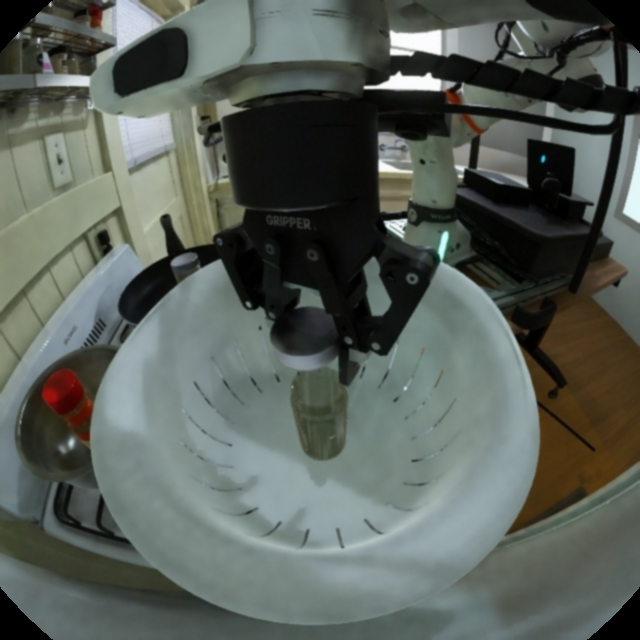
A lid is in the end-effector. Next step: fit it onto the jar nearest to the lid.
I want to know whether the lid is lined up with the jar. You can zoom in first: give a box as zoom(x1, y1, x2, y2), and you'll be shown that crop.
zoom(210, 280, 370, 440)
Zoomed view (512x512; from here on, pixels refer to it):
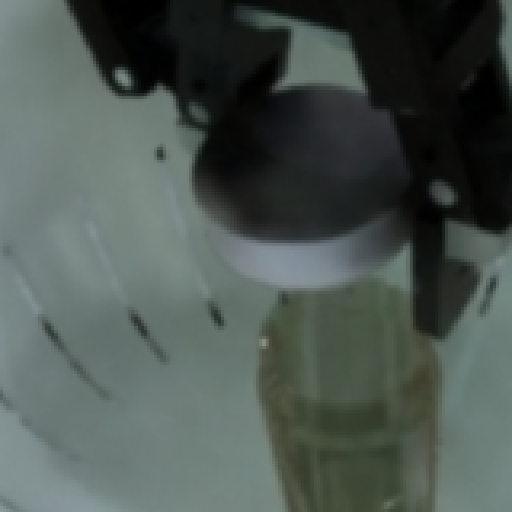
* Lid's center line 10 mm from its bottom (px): (306, 169)
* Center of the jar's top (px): (345, 337)
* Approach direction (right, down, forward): [0.05, 0.77, 0.63]
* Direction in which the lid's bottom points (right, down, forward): [0.10, 0.74, 0.67]
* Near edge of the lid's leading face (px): (321, 292)
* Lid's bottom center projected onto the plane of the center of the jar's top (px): (324, 311)
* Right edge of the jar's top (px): (432, 328)

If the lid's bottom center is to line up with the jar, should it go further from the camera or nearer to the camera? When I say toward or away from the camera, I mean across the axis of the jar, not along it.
Nearer

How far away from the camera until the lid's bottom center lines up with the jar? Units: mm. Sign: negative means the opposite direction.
-8.1

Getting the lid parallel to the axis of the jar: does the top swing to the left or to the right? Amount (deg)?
Right, 3 deg
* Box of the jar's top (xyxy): [258, 273, 432, 410]
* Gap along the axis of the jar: 33.9 mm
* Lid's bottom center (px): (312, 204)
